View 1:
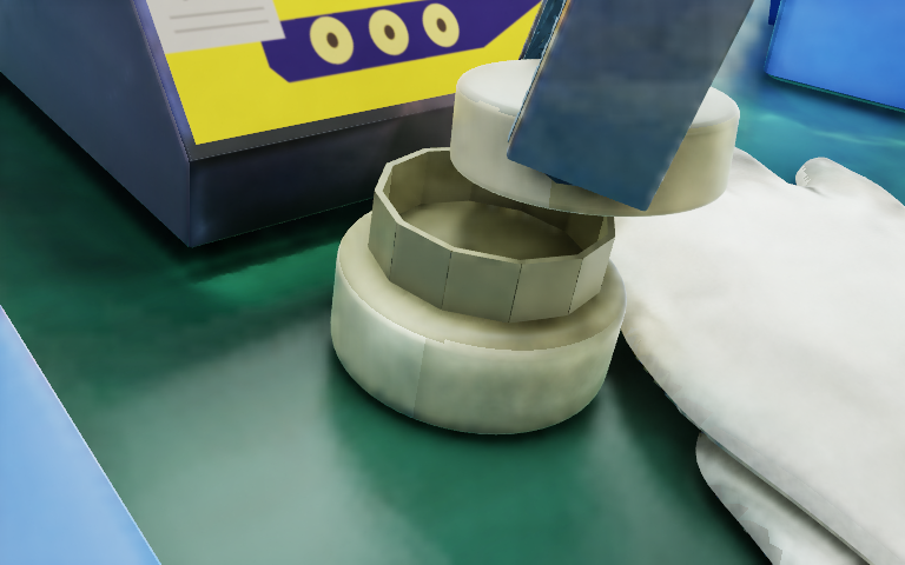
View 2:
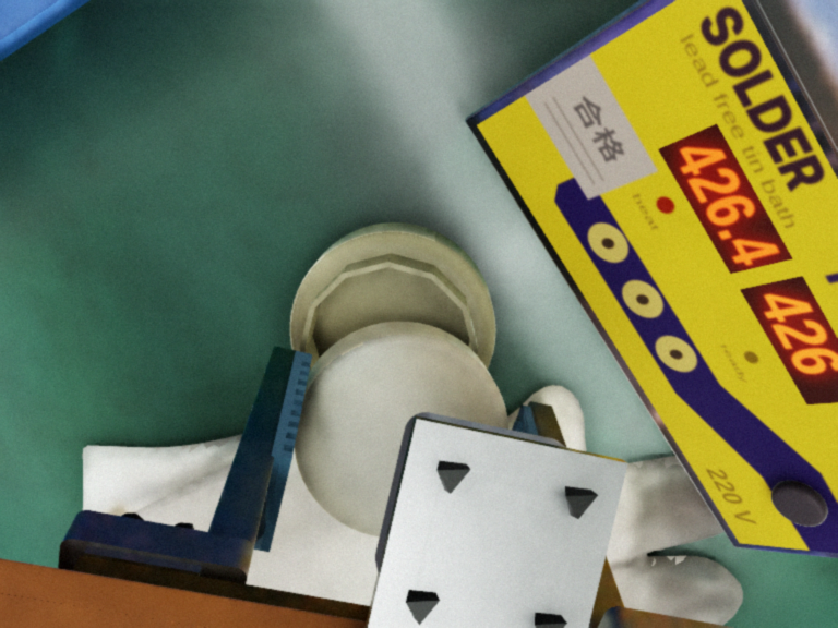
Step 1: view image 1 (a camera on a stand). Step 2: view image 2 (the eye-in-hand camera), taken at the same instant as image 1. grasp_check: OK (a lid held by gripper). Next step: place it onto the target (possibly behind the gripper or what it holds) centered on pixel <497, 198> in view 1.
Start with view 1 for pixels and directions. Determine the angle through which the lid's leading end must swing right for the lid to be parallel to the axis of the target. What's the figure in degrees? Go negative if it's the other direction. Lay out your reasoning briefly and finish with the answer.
Leading end at (586, 168)
10 mm back along its center line: (593, 117)
If it were straight, that would be at (598, 120)
The difference has a component of 5.4 px left
At about 5.4 px/mm, that's 5.4 / 5.4 = 1.0 mm
Its tail end leans asin(1.0 / 10) = 6° that way, so its leading end points right
Answer: -6
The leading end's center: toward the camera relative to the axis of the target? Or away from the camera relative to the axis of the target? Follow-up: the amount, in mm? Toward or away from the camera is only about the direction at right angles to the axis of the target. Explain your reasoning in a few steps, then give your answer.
View 1: leading end at (586, 168), target at (497, 198)
View 2: leading end at (398, 419), target at (388, 349)
Let g be the gap along the axis, d the offset away from view 1's camera, and s the offset to the right in view 1
s ≈ 15.2 mm
In view 1 it looks 8.7 mm out along the axis: 0.89 g + 0.45 d - 0.02 s = 8.7
In view 2 it looks 6.8 mm across the axis (right is positive): 1.0 d - 0.08 s = 6.8
Solving: g = 6.1 mm, d = 8.0 mm
Answer: 8.0 mm away
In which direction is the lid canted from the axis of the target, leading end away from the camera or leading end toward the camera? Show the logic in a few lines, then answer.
Leading end at (586, 168)
10 mm back along its center line: (593, 117)
If it were straight, that would be at (598, 120)
The difference has a component of 2.2 px away from the camera
At about 1.96 px/mm, that's 2.2 / 1.96 = 1.1 mm
Its tail end leans asin(1.1 / 10) = 6° that way, so its leading end points toward the camera
Answer: toward
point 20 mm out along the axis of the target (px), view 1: (516, 99)
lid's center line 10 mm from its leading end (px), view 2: (401, 432)
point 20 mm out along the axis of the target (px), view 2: (382, 374)
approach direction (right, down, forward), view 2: [0.04, -0.25, 0.97]
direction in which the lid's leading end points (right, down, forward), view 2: [-0.10, -0.19, 0.98]
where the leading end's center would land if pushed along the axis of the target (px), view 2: (399, 411)
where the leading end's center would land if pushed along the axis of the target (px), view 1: (579, 196)
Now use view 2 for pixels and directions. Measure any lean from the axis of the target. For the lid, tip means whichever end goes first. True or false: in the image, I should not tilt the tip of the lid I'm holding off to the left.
True
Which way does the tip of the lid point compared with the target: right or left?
Left
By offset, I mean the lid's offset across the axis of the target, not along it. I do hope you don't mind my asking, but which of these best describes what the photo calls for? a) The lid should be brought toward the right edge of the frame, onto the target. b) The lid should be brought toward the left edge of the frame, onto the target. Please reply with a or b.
b
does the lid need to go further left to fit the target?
yes
